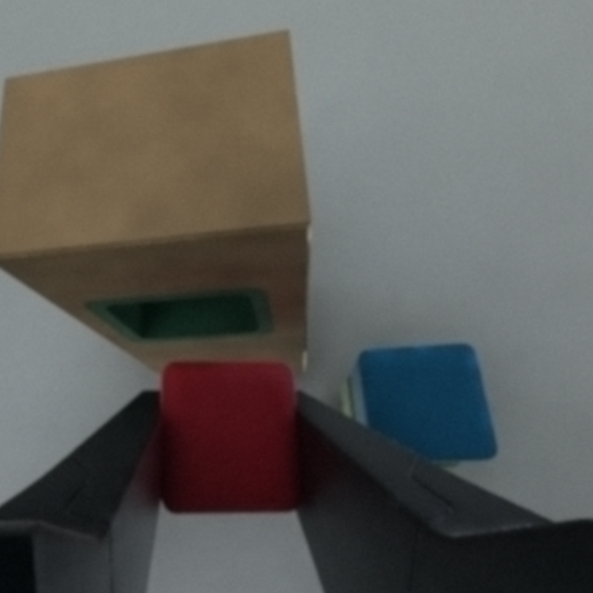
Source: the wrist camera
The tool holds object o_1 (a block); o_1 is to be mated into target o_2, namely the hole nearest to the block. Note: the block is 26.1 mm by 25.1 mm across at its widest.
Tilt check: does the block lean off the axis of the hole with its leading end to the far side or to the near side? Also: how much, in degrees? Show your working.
If it were straight, the block would be seen about 80° from end-on
It's seen about 84° from end-on
Its rear end leans 84 - 80 = 4° to the far side, so its leading end points to the near side
Answer: 4 deg to the near side

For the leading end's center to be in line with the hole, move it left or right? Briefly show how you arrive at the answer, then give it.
Leading end at (220, 366), hole at (188, 320)
Gap along the axis ≈ 10.1 mm
Pushed straight in, it lands at (218, 319)
Its miss has a component of 30.4 px right
Scale that way ≈ 4.66 px/mm
Offset = 30.4 / 4.66 = 6.5 mm
Answer: Left

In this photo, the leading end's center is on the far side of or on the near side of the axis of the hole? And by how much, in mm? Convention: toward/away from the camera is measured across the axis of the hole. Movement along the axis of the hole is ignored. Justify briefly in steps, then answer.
Leading end at (220, 366), hole at (188, 320)
Gap along the axis ≈ 10.1 mm
Pushed straight in, it lands at (218, 319)
Its miss has a component of 0.4 px to the far side
Scale that way ≈ 1.24 px/mm
Offset = 0.4 / 1.24 = 0.3 mm
Answer: 0.3 mm to the far side

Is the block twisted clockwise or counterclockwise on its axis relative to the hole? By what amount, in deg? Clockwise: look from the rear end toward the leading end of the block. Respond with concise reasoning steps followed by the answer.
Across its leading end, its midline runs from (162, 366) to (278, 366)
Matched to the hole, that would run from (163, 368) to (280, 365)
So it's rolled about 16° clockwise
Answer: 16 deg clockwise

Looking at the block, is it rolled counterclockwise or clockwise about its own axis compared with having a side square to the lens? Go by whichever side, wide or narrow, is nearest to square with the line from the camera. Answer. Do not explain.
Clockwise

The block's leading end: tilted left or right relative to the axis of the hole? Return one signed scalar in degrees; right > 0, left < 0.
1

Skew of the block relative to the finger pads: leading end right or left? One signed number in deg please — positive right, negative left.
0
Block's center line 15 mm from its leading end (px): (222, 442)
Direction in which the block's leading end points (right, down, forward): [0.00, -0.96, 0.27]
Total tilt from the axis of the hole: 5 deg
